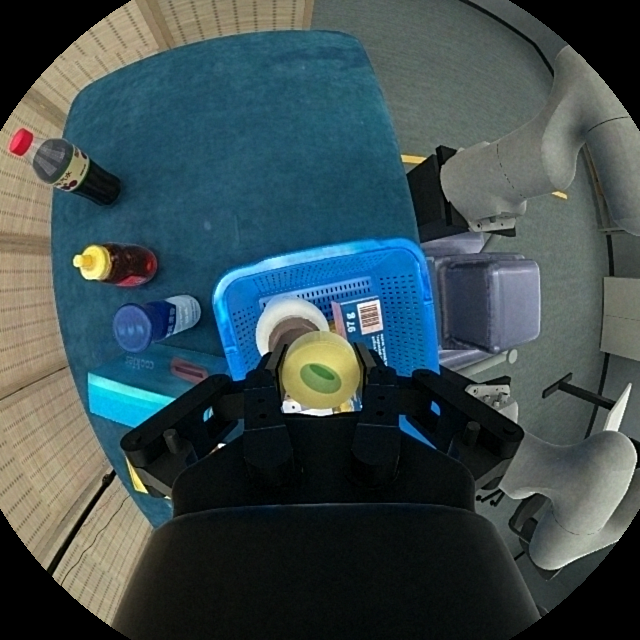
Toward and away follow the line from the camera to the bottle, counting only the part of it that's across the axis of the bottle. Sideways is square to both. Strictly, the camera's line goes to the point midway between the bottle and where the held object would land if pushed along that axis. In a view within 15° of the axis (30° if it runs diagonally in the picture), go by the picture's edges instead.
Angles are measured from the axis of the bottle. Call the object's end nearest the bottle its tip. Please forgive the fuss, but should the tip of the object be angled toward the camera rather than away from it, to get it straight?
No

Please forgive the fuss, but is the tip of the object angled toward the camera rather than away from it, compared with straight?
Yes

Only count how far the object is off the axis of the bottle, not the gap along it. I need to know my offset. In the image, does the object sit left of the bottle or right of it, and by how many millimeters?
Right of it, 9.0 mm

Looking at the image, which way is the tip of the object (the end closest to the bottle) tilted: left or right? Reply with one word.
right

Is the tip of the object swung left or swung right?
It's swung right.

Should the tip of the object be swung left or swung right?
It should be swung left.
